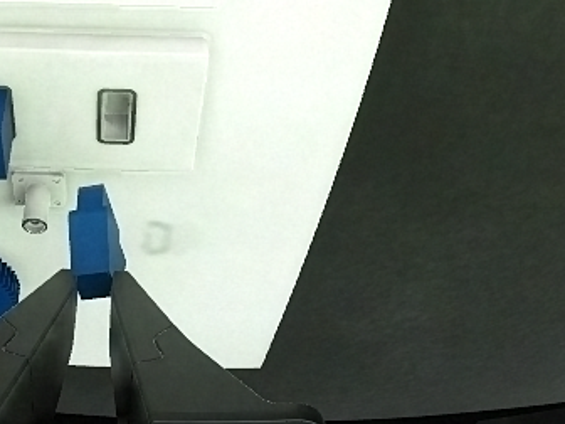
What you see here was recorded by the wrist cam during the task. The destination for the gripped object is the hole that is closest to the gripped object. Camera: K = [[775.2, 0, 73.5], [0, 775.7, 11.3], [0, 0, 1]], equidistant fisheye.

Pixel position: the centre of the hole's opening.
(116, 117)
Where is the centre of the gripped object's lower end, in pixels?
(99, 210)
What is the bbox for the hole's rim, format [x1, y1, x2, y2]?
[102, 93, 130, 140]
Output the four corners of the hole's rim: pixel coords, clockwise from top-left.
(103, 93), (130, 94), (128, 140), (102, 139)
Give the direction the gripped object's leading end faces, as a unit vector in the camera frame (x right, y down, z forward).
[0.06, -0.51, 0.86]
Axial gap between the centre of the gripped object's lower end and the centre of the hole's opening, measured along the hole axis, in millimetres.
34 mm
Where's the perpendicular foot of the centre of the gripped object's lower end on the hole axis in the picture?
(113, 210)
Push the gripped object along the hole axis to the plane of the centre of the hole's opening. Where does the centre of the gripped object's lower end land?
(104, 117)
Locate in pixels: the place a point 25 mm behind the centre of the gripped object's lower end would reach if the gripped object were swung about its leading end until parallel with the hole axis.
(95, 291)
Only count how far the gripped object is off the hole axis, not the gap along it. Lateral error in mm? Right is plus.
-4 mm
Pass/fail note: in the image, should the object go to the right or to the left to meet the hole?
To the right
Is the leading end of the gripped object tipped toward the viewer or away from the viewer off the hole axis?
Away
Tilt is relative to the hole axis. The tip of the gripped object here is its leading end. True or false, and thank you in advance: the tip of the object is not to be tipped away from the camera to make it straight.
True
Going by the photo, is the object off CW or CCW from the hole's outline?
It's off 14.9° CCW.
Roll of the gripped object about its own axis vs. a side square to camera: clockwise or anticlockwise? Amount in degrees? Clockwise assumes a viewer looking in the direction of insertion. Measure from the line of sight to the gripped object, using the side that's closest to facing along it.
Anticlockwise, 16.1 deg
